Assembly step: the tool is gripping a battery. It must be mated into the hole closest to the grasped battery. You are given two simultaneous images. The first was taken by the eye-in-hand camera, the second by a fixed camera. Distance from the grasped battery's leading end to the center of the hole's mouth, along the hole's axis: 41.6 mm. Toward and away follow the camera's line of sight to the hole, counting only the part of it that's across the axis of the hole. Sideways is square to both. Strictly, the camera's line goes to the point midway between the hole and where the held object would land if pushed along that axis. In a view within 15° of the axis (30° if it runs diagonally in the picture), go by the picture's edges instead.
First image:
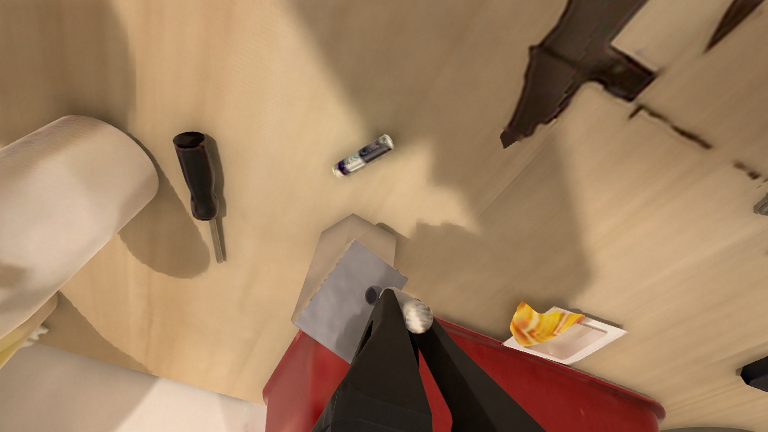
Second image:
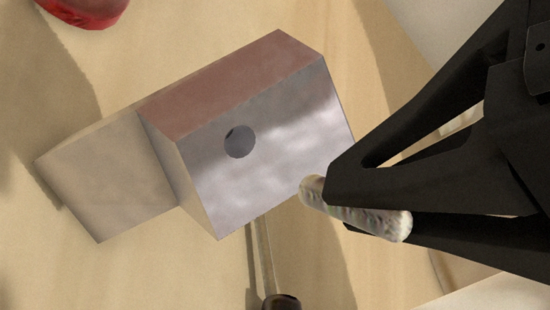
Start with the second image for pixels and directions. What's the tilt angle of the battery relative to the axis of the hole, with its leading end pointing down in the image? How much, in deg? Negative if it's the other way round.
9

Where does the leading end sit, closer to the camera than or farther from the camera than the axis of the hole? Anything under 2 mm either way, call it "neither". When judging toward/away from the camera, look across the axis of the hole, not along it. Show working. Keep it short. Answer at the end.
The second image: leading end at (308, 188), hole at (239, 141)
The first image: leading end at (389, 297), hole at (374, 295)
Let g be the gap along the axis, d the offset away from the second image's camera, and s the offset downward in the second image
s ≈ -1.7 mm
In the second image it looks 25.2 mm out along the axis: 0.53 g + 0.85 d = 25.2
In the first image it looks 6.9 mm out along the axis: 0.26 g - 0.95 d + 0.16 s = 6.9
Solving: g = 41.5 mm, d = 3.8 mm
=> farther

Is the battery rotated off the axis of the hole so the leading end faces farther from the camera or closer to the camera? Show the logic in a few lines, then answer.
Leading end at (308, 188)
30 mm back along its center line: (369, 213)
If it were straight, that would be at (356, 225)
The difference has a component of 3.9 px farther from the camera
At about 2.77 px/mm, that's 3.9 / 2.77 = 1.4 mm
Its tail end leans asin(1.4 / 30) = 3° that way, so its leading end points closer to the camera
=> closer

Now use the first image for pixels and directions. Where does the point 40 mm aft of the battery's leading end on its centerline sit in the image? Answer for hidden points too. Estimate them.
(415, 316)

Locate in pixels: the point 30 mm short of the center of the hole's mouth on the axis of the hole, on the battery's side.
(390, 295)

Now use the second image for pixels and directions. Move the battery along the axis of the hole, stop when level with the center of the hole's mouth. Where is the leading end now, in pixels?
(250, 143)

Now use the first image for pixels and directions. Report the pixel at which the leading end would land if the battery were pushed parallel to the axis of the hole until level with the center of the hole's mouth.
(368, 297)
